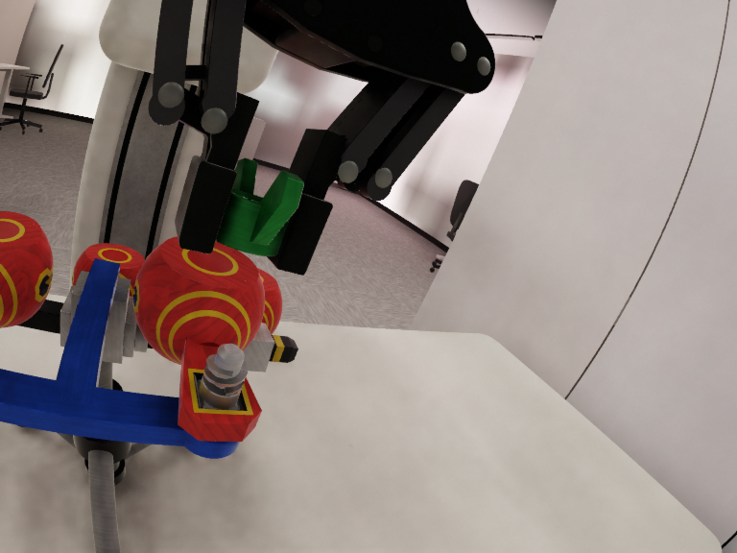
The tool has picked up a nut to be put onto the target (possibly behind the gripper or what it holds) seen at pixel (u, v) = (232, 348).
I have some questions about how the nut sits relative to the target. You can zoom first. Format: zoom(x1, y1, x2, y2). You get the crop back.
zoom(90, 130, 360, 400)
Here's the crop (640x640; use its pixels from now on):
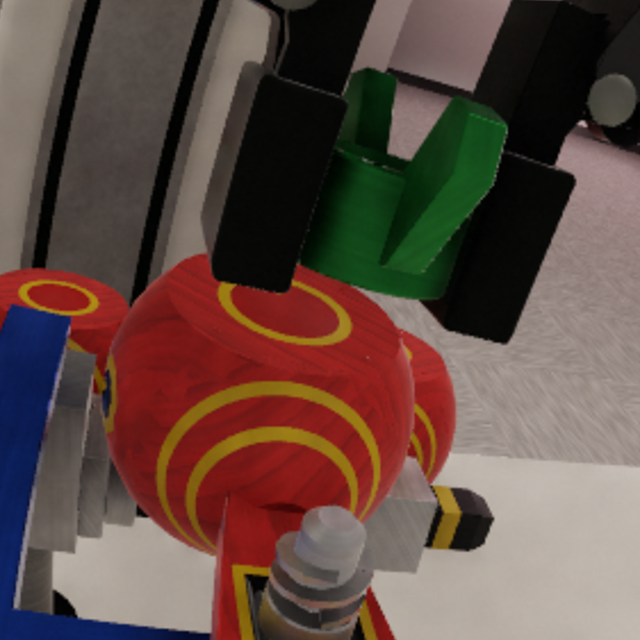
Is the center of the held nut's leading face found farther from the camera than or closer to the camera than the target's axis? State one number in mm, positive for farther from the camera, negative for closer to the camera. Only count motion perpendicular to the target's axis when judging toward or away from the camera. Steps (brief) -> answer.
Lower end at (359, 268), target at (337, 517)
Gap along the axis ≈ 24.5 mm
Pushed straight on, it lands at (302, 472)
Its miss has a component of 33.4 px farther from the camera
Scale that way ≈ 5.25 px/mm
Offset = 33.4 / 5.25 = 6.4 mm
=> 6.4
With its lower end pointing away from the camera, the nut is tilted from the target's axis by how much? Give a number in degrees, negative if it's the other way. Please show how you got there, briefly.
Lower end at (359, 268)
10 mm back along its center line: (391, 172)
If it were straight, that would be at (389, 174)
The difference has a component of 3.4 px farther from the camera
At about 2.46 px/mm, that's 3.4 / 2.46 = 1.4 mm
Its rear end leans asin(1.4 / 10) = 8° that way, so its lower end points closer to the camera
=> -8
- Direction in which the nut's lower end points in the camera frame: [-0.36, 0.92, 0.18]
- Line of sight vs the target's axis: 55°
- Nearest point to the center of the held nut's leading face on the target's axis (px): (399, 306)
